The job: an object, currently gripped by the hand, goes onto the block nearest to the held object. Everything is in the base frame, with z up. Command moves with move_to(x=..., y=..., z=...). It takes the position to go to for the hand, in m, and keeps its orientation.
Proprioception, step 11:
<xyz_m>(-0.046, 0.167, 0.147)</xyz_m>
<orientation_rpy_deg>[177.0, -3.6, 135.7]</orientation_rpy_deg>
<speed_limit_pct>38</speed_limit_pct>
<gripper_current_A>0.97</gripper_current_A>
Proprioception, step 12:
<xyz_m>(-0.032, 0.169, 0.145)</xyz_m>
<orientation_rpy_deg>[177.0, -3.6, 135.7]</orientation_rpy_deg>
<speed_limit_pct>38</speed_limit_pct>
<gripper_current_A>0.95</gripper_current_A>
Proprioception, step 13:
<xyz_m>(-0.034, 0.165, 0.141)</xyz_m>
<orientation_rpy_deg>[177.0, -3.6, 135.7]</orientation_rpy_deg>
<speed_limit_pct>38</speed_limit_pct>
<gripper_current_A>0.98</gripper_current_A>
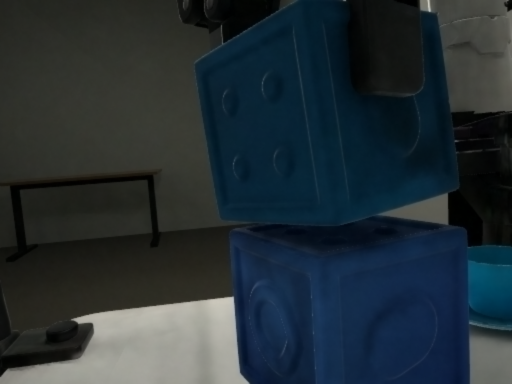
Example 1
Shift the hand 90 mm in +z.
move_to(x=-0.034, y=0.165, z=0.231)
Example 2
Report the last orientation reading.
[177.0, -3.6, 135.7]
